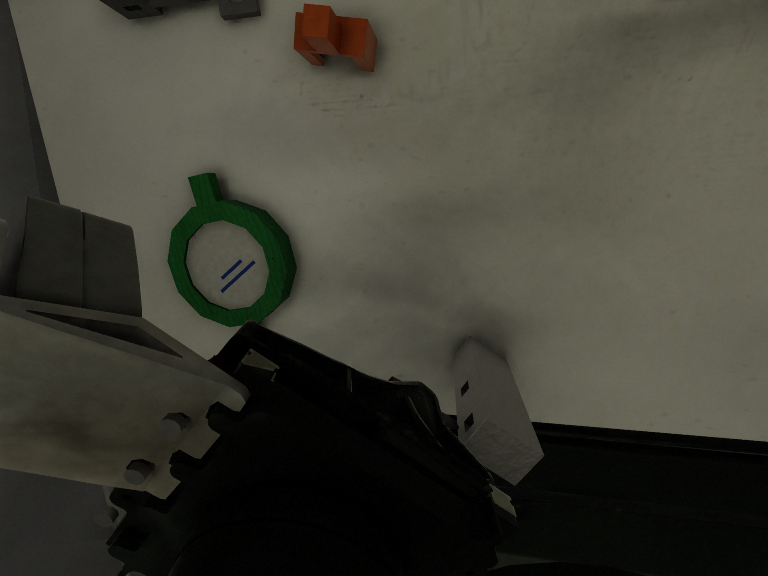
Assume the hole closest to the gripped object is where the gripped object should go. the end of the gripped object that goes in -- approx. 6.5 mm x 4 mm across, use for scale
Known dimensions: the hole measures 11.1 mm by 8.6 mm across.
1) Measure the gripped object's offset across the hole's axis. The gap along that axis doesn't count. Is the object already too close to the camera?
No

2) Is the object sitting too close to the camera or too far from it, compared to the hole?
Too far

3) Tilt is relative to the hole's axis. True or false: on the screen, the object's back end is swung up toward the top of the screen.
False

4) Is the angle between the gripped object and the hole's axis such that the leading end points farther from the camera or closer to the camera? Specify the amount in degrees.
farther, 22.5 deg

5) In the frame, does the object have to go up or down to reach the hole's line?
It has to go up in the frame.

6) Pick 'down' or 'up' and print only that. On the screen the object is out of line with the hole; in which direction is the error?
down

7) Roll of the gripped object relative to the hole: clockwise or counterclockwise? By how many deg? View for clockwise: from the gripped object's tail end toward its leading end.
Hard to tell from this view: probably between 17.0 deg clockwise and 25.0 deg counterclockwise. A closer look or another angle would help.

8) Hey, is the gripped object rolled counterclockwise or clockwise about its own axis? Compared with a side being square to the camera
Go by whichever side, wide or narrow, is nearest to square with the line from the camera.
clockwise
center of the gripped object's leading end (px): (457,426)
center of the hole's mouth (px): (468,422)
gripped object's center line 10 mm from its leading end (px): (445,420)
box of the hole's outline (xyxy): [463, 411, 474, 433]
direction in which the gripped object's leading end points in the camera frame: [0.77, 0.49, 0.40]
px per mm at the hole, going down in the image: 1.7
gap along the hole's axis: 3 mm
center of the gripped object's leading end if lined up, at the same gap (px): (464,419)
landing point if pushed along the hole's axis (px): (462,429)
